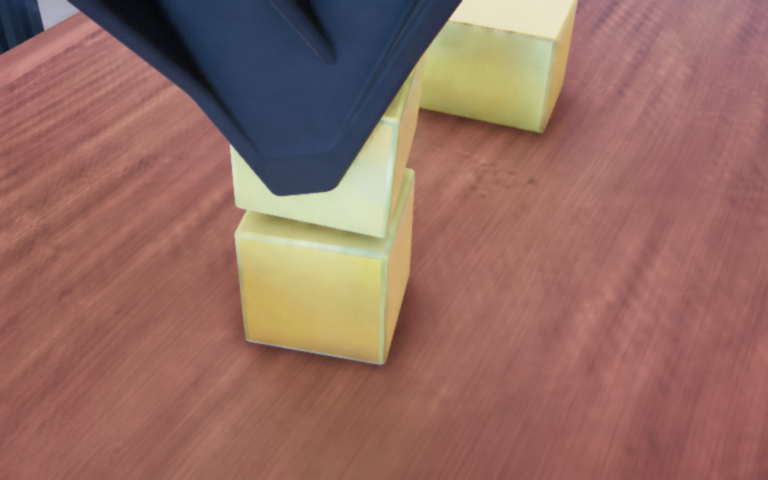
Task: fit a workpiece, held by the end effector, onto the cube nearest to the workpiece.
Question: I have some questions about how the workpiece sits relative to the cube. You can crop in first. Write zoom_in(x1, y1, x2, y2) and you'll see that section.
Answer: zoom_in(190, 10, 470, 290)
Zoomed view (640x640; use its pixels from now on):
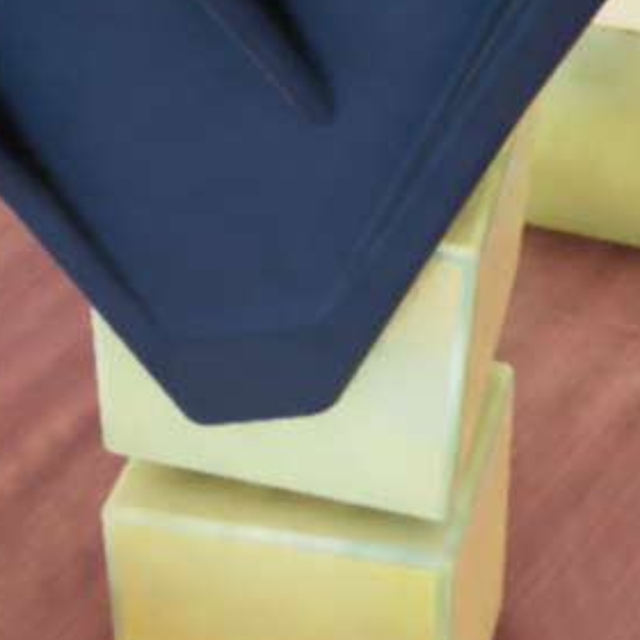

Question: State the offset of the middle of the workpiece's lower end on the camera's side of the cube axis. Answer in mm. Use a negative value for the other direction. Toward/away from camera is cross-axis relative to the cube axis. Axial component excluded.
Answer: -2.6

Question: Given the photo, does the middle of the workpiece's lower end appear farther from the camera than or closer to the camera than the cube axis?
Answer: farther

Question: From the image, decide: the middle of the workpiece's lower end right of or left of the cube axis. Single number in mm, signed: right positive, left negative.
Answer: 0.2

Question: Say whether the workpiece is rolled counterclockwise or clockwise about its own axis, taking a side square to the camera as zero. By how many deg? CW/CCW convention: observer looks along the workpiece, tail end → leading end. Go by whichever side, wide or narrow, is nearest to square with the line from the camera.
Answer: clockwise, 12°

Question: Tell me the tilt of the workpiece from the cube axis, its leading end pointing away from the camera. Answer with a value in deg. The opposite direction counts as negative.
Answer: 12

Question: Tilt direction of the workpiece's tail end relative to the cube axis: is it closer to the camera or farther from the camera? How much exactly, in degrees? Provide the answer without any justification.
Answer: closer, 12°

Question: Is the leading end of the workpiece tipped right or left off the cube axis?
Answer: left
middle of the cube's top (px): [317, 431]
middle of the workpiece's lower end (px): [319, 355]
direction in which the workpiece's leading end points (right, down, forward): [-0.07, 0.62, 0.78]
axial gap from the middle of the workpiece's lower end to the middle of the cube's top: 6.0 mm
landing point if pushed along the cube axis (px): [320, 412]
